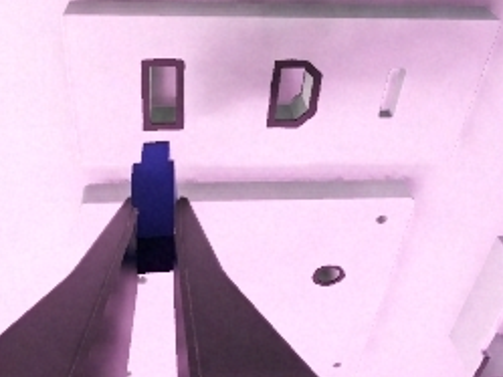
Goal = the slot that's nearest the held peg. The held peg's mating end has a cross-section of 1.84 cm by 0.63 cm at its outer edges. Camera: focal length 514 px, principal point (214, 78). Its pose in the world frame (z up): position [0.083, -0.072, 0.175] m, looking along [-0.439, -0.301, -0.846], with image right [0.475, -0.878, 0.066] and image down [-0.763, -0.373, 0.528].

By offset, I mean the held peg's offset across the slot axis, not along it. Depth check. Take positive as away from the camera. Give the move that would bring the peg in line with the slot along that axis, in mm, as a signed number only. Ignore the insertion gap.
-5.9
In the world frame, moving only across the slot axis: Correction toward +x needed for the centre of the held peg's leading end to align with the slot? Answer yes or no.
yes
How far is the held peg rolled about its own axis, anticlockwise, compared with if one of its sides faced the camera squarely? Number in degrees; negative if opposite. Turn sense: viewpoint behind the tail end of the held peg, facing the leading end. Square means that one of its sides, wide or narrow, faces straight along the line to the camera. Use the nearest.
+7.9
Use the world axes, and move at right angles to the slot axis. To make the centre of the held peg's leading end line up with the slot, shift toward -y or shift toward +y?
+y
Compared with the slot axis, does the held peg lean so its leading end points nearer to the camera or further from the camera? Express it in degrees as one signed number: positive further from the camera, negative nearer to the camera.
+5.4
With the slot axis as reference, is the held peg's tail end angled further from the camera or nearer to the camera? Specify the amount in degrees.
nearer, 5.4°
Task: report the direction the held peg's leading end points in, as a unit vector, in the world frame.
[-0.08, -0.05, -1.00]
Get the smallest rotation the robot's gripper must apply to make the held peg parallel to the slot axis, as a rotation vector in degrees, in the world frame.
[3, -5, 0]
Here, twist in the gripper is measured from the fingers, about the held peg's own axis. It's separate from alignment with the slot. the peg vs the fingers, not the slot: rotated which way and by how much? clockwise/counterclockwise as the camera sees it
counterclockwise, 5.4°
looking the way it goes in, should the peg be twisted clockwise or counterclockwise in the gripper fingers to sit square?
clockwise
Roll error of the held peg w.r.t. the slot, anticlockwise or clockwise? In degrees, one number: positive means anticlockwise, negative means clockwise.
+4.7
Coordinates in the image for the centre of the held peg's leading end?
(159, 172)
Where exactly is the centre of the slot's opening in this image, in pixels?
(163, 96)
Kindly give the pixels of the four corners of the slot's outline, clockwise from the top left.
(148, 66), (176, 66), (176, 124), (150, 124)
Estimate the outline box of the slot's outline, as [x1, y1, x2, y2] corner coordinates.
[148, 66, 176, 124]
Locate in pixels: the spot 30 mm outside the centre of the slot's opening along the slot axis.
(160, 169)
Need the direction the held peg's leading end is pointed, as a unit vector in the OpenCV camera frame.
[-0.06, -0.45, 0.89]
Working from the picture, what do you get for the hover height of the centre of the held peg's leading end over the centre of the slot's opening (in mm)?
24.8 mm
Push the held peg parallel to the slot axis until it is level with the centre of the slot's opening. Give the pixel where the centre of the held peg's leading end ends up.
(161, 113)
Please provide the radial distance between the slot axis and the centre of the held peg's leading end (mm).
5.9 mm
